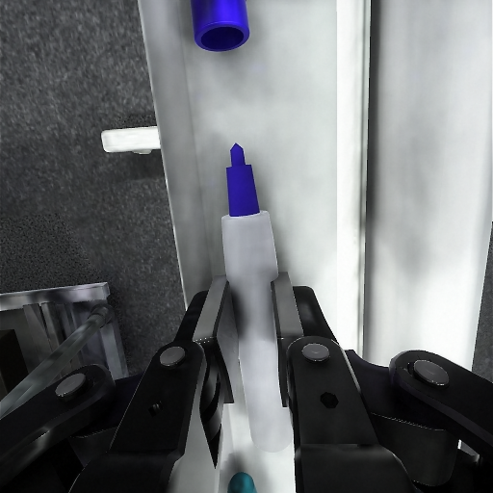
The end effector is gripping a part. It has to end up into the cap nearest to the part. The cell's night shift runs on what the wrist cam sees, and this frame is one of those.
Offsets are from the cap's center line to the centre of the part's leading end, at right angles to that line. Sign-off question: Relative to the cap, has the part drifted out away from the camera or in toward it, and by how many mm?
Out away from the camera, 2 mm
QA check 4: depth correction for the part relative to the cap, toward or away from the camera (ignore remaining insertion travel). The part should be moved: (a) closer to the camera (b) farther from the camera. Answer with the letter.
a
